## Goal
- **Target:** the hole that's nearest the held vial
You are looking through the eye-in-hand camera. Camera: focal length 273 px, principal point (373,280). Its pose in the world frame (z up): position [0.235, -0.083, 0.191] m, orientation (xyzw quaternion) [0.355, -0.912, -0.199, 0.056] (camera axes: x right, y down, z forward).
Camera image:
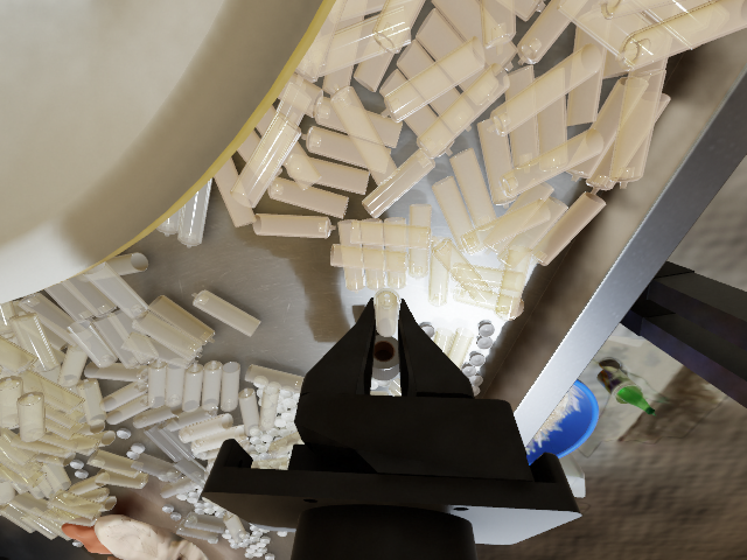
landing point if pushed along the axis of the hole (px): (386,342)
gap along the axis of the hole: 22.3 mm
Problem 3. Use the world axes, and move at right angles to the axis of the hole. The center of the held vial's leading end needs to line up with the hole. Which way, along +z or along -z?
+z
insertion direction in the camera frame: [0.02, 0.67, 0.75]
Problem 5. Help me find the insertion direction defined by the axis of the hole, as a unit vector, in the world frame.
[-0.61, 0.68, -0.41]
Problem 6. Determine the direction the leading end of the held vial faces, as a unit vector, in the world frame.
[-0.53, 0.56, -0.64]
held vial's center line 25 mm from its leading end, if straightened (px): (387,304)
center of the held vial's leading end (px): (386,326)
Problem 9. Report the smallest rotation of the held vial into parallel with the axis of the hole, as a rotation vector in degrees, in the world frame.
[12, 10, -1]
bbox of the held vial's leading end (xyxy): [376, 316, 397, 337]
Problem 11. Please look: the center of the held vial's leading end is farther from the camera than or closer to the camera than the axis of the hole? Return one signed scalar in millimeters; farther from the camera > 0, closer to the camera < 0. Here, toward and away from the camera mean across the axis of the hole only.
6.7
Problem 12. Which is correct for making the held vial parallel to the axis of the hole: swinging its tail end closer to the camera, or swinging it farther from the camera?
farther
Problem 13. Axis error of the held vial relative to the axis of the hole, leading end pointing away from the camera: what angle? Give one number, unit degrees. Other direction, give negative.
16
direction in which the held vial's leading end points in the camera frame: [0.04, 0.44, 0.90]
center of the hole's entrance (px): (383,351)
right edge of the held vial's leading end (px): (397,327)
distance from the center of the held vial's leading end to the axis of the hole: 7.0 mm
